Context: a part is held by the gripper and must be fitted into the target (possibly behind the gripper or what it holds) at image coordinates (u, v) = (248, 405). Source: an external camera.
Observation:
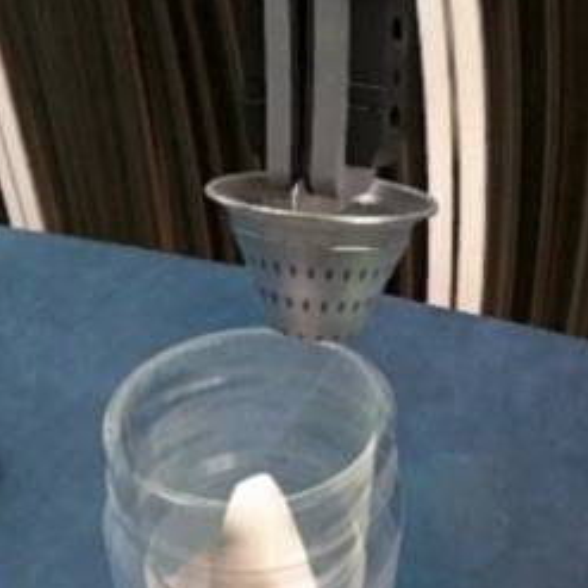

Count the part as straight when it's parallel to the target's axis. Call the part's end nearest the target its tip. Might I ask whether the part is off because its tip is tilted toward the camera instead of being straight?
Yes

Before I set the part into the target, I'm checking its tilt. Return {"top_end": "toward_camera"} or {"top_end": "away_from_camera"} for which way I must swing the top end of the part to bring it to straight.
{"top_end": "toward_camera"}

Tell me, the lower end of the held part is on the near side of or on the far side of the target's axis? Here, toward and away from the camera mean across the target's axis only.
Far side

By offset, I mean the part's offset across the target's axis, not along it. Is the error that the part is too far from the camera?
Yes

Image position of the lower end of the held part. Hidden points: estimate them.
[313, 323]

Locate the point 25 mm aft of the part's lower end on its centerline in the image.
[321, 202]

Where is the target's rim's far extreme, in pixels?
[249, 333]

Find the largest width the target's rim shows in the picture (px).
260 px

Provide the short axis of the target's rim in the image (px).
165 px

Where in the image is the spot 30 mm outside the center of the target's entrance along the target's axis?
[235, 260]

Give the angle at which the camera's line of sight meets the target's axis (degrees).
52 deg

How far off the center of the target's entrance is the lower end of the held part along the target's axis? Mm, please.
3.0 mm

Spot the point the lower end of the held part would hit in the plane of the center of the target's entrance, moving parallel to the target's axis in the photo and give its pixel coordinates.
[313, 336]
